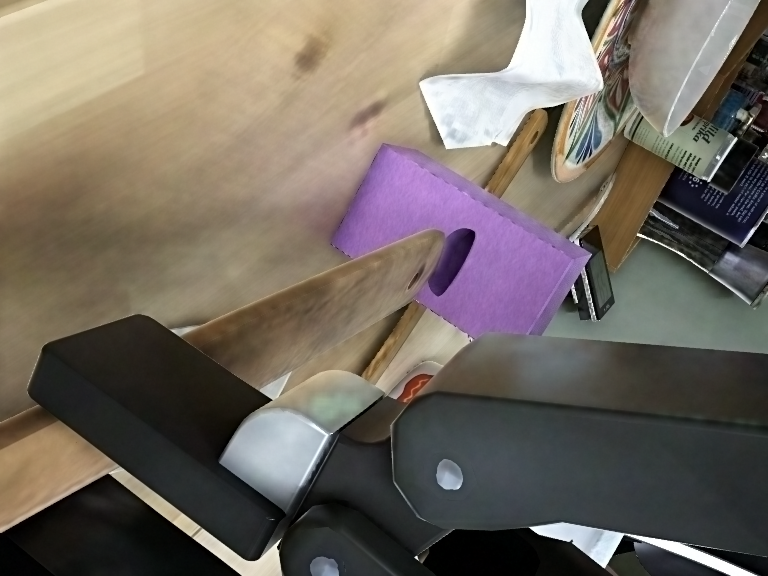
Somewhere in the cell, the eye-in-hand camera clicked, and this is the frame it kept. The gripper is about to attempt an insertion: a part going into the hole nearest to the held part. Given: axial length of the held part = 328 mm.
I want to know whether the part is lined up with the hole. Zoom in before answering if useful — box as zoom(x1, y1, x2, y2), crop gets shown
zoom(210, 60, 550, 400)
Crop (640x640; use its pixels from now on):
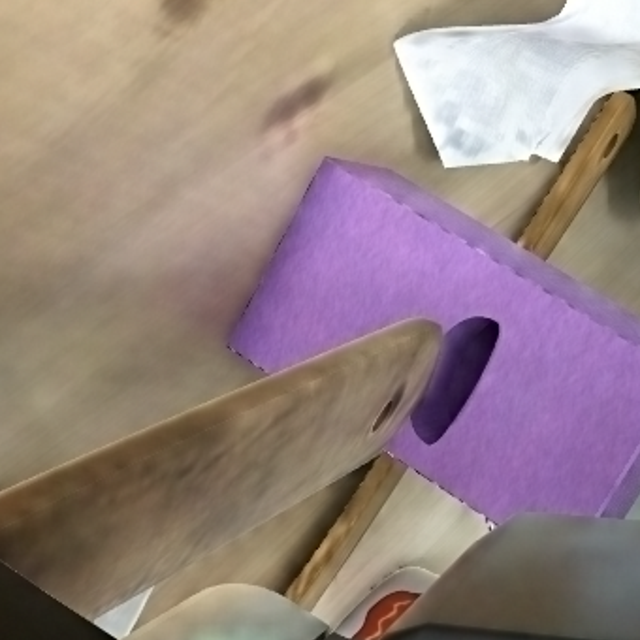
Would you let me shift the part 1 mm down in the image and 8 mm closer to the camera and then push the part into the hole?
No. That move goes the wrong way. Swing the part's tail end 5 degrees up in the image and 2 degrees farther from the camera, pivoting on its leading end. Shift the part 1 mm down in the image and 8 mm farther from the camera. Then push it straight in.
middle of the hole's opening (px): [449, 376]
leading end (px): [400, 378]
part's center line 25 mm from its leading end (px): [353, 400]
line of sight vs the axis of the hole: 19 degrees
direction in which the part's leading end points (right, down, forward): [0.34, -0.17, 0.92]
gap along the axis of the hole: 48 mm
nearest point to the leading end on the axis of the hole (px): [362, 390]
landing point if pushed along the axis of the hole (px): [483, 365]
